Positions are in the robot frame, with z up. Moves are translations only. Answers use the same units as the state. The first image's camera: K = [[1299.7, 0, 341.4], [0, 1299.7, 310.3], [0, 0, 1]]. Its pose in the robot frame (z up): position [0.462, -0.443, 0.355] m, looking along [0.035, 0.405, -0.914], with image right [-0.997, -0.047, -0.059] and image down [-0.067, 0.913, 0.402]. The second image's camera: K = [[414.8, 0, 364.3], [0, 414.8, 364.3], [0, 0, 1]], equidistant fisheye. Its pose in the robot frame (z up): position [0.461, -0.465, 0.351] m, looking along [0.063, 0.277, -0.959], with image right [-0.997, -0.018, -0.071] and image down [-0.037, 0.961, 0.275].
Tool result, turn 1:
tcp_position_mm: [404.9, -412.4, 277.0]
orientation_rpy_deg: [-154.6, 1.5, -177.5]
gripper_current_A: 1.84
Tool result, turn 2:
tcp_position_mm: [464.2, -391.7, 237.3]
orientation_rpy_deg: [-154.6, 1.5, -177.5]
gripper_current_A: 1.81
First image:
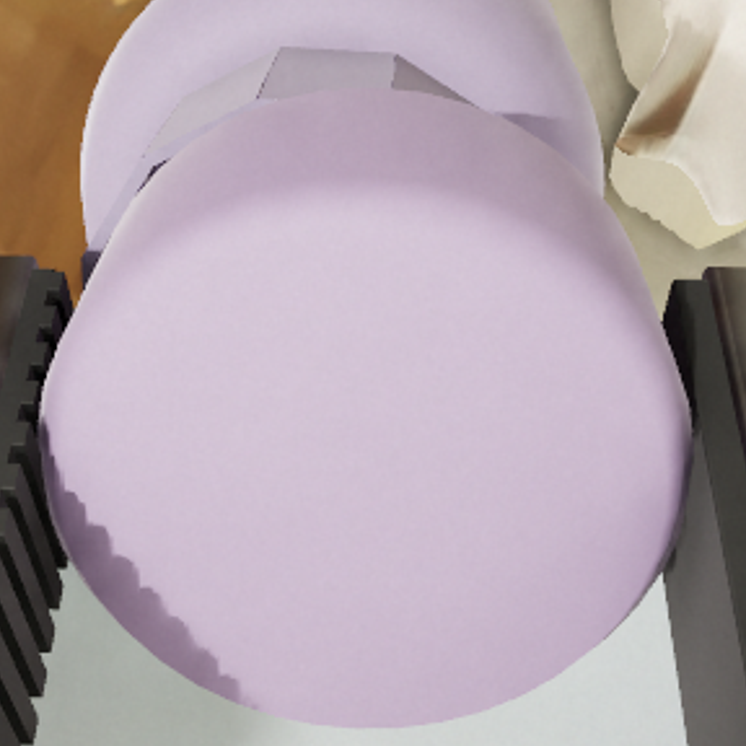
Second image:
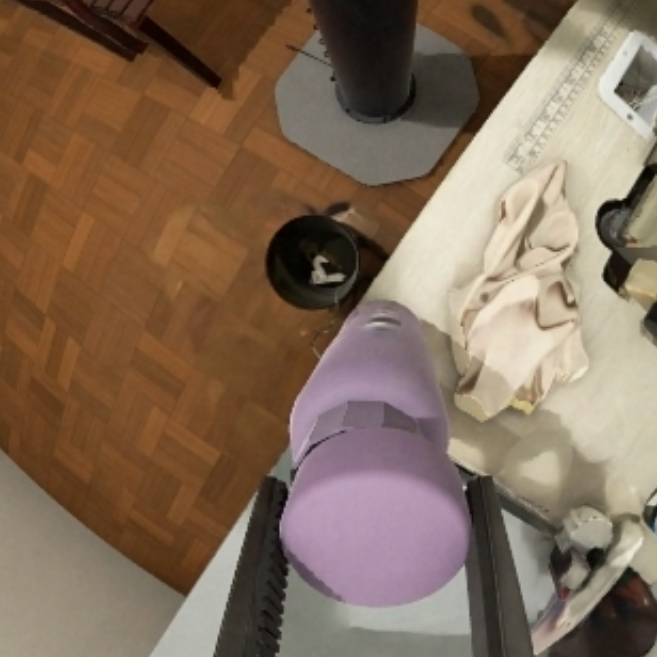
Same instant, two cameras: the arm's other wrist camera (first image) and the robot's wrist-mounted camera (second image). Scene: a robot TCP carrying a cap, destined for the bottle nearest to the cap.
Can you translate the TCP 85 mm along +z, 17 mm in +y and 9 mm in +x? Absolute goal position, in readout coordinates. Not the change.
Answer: [473.2, -374.7, 322.3]
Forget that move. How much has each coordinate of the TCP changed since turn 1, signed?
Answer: [59.3, 20.7, -39.7]
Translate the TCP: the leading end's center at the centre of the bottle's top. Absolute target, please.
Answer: [470.0, -391.8, 234.1]
